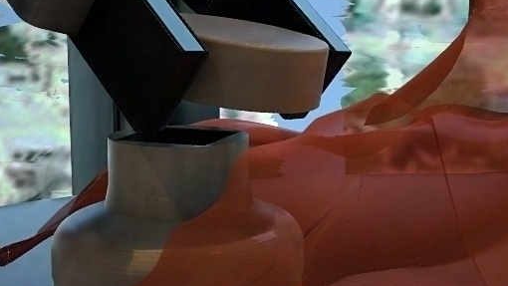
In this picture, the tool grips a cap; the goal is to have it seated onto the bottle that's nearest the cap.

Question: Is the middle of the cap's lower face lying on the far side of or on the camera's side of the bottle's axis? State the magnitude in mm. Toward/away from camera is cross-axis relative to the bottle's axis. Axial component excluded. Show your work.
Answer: Bottom at [228, 89], bottle at [179, 135]
Gap along the axis ≈ 11.0 mm
Pushed straight on, it lands at [228, 140]
Its miss has a component of 5.2 px towards the camera
Scale that way ≈ 0.73 px/mm
Offset = 5.2 / 0.73 = 7.1 mm
Final answer: 7.1 mm to the camera's side
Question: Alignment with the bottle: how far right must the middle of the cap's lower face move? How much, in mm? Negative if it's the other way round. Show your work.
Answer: Bottom at [228, 89], bottle at [179, 135]
Gap along the axis ≈ 11.0 mm
Pushed straight on, it lands at [228, 140]
Its miss has a component of 49.4 px right
Scale that way ≈ 4.63 px/mm
Offset = 49.4 / 4.63 = 10.7 mm
Final answer: -10.7
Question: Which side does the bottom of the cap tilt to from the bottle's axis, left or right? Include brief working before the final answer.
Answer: Bottom at [228, 89]
10 mm back along its center line: [235, 43]
If it were straight, that would be at [228, 42]
The difference has a component of 6.8 px right
At about 4.77 px/mm, that's 6.8 / 4.77 = 1.4 mm
Its rear end leans asin(1.4 / 10) = 8° that way, so its bottom points left
Final answer: Left
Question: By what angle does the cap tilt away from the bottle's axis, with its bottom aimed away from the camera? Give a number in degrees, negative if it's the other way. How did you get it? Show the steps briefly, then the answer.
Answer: If it were straight, the cap would be seen about 84° from end-on
It's seen about 79° from end-on
Its rear end leans 84 - 79 = 5° towards the camera, so its bottom points away from the camera
Final answer: 5
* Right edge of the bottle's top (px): [249, 135]
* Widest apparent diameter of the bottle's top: 141 px
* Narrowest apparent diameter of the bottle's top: 22 px
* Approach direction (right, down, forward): [-0.01, 0.99, 0.15]
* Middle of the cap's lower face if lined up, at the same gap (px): [178, 85]
